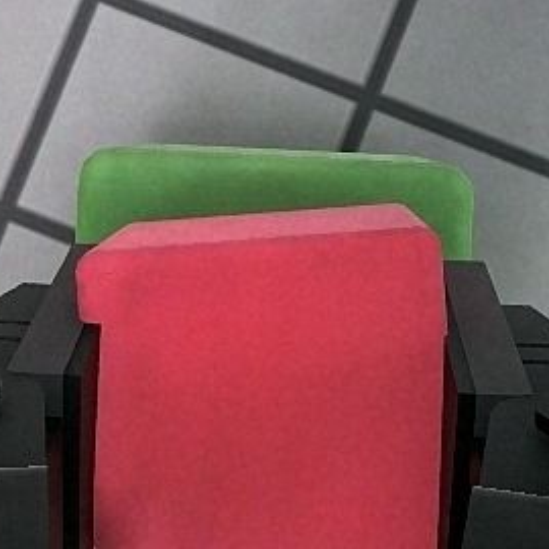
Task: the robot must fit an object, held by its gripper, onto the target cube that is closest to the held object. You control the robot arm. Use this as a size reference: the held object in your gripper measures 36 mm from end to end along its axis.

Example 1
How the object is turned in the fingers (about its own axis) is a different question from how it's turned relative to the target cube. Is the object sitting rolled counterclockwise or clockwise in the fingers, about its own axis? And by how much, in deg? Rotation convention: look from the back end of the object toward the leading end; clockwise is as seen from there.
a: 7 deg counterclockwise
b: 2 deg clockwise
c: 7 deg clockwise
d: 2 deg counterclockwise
a
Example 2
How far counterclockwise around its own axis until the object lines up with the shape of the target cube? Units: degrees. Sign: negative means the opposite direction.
-7
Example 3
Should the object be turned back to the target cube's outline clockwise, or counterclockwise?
clockwise
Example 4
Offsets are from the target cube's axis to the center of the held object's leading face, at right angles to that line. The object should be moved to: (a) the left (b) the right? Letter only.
a
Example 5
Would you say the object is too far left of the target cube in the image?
No
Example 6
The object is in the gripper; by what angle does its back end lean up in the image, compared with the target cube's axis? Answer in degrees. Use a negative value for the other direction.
-1
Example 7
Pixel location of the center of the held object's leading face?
[276, 361]
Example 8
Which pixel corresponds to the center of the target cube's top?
[267, 354]
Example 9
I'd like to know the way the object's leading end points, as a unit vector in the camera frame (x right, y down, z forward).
[0.00, 0.03, 1.00]
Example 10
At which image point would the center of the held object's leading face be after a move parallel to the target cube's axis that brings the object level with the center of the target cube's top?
[276, 357]
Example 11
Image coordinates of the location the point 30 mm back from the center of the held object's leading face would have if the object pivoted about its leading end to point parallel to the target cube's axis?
[272, 412]
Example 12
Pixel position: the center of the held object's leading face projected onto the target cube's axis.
[267, 358]
